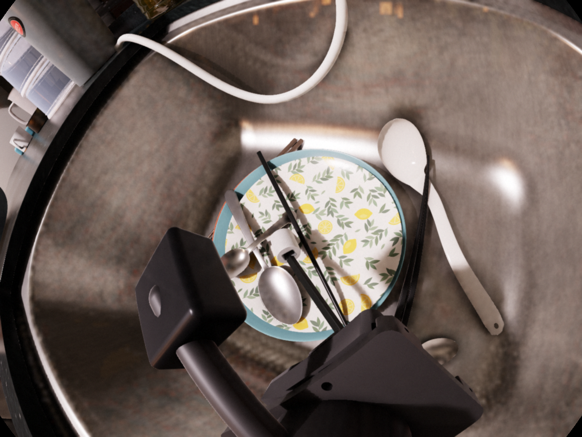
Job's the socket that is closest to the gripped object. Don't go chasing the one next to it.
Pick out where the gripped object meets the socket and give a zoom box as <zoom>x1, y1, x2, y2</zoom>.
<zoom>230, 210, 330, 310</zoom>
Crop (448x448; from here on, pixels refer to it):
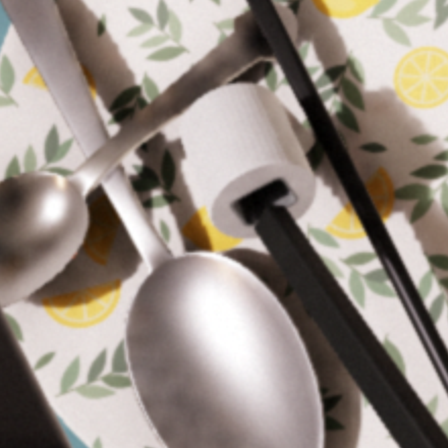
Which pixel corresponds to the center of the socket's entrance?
(264, 202)
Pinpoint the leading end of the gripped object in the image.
(268, 216)
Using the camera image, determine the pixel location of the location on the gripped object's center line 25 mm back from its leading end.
(326, 302)
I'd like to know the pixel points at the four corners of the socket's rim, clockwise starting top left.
(230, 203), (280, 177), (297, 201), (249, 226)
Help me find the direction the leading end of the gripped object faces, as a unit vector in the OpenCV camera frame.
[-0.45, -0.55, 0.70]
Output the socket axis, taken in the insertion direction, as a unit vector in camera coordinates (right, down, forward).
[-0.31, -0.63, 0.71]
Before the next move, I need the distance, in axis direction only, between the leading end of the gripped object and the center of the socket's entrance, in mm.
3.1
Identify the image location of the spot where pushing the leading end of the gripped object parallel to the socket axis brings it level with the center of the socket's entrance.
(263, 204)
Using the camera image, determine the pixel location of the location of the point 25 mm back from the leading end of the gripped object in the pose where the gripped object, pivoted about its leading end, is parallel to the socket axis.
(309, 312)
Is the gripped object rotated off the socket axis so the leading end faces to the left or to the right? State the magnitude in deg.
8.9° left
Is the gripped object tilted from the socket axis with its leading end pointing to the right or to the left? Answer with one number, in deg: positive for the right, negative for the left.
-8.9
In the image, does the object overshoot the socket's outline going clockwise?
No.
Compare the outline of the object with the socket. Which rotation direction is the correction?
Clockwise
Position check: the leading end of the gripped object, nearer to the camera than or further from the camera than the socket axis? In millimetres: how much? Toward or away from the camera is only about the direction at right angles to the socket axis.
0.7 mm further
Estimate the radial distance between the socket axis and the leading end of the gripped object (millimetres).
0.8
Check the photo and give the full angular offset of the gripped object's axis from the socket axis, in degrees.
8.9
